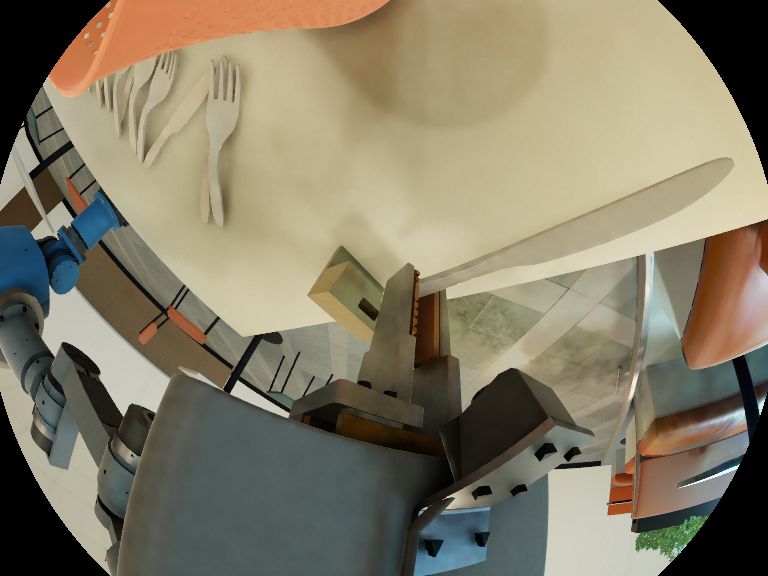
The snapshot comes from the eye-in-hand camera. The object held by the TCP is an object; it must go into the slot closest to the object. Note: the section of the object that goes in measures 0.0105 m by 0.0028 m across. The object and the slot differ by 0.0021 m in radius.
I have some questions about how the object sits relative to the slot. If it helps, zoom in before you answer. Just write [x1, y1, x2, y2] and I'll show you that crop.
[330, 260, 430, 360]
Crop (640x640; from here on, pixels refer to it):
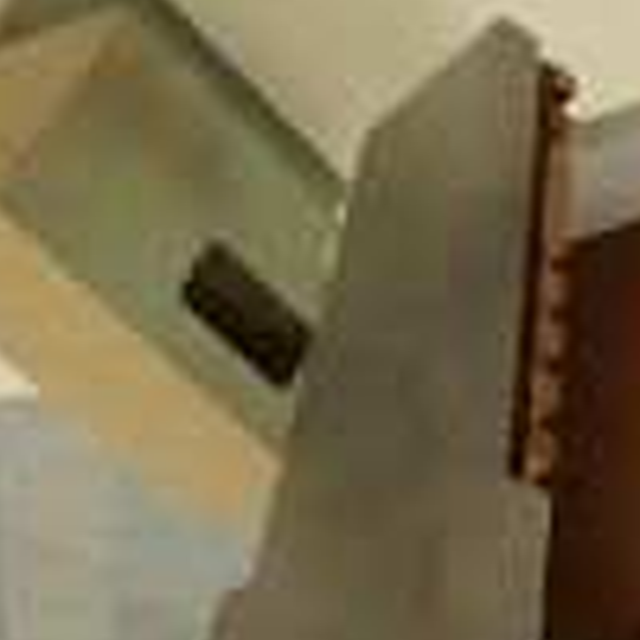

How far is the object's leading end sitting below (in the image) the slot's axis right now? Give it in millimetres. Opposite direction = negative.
-3.7

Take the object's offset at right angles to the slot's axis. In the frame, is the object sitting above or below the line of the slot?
Above

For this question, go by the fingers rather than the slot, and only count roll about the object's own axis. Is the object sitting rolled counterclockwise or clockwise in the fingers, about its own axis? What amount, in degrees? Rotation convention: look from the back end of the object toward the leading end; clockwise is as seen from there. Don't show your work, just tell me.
8° counterclockwise

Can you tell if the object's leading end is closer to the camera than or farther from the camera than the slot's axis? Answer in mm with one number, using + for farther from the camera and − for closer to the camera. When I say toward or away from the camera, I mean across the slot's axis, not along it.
3.7

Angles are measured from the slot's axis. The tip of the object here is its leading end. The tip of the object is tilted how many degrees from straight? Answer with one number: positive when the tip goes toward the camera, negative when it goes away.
-9°

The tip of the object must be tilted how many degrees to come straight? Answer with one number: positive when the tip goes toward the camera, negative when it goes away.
+9°

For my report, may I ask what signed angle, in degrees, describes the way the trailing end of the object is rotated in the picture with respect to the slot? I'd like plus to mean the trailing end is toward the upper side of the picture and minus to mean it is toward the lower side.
+7°

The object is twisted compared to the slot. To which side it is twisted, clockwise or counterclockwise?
Counterclockwise
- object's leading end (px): (342, 267)
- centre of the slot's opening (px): (249, 315)
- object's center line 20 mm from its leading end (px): (468, 222)
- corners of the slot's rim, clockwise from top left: (213, 234), (319, 334), (284, 395), (174, 295)
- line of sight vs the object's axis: 31°
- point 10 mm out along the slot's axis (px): (318, 311)

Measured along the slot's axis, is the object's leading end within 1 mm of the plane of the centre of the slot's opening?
no
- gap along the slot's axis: 9.1 mm
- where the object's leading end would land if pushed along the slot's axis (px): (279, 272)
